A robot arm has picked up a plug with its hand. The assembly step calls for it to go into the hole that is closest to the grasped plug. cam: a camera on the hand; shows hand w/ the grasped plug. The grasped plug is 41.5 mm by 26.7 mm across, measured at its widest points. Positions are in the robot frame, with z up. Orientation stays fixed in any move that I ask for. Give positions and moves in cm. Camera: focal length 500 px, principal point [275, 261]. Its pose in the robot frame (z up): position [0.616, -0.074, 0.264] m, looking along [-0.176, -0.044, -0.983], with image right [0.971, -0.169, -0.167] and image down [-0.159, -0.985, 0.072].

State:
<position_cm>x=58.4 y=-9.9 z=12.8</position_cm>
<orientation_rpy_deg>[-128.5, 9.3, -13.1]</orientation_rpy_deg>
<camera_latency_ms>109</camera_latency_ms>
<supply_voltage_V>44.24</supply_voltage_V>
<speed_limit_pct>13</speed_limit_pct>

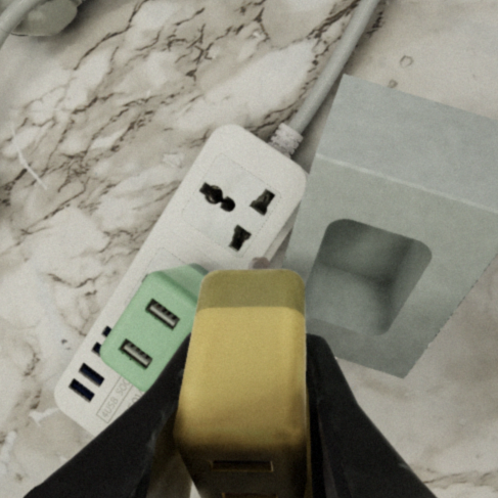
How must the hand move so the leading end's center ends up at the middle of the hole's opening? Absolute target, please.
x=61.2 y=-10.7 z=12.3
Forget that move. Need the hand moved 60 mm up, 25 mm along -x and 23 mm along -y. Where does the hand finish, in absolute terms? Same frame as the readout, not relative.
x=55.9 y=-12.2 z=18.8
